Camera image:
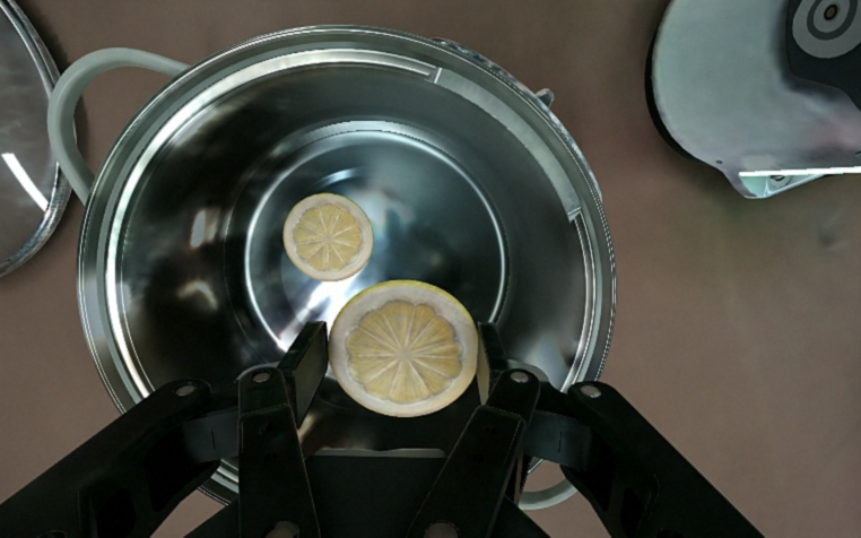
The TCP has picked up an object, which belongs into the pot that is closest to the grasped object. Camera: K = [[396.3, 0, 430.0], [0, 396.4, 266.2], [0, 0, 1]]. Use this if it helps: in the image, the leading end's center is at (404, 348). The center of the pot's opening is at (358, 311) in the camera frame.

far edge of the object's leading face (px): (388, 409)
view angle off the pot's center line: 21 degrees
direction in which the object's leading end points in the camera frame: [-0.01, -0.31, 0.95]
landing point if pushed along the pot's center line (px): (406, 317)
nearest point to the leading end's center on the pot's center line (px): (345, 341)
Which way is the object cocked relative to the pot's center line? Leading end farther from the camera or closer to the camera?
closer
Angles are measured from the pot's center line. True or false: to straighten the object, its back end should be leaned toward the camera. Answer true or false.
true
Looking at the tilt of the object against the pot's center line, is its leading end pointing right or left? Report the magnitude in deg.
0 degrees
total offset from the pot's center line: 24 mm
